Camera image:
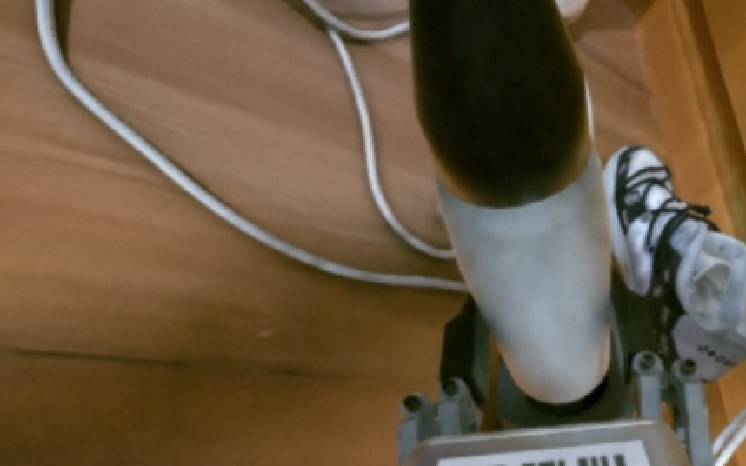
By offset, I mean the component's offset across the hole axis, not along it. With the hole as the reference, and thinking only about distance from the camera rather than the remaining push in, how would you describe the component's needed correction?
Further from the camera
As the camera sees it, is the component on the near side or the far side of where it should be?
the near side
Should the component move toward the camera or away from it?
away
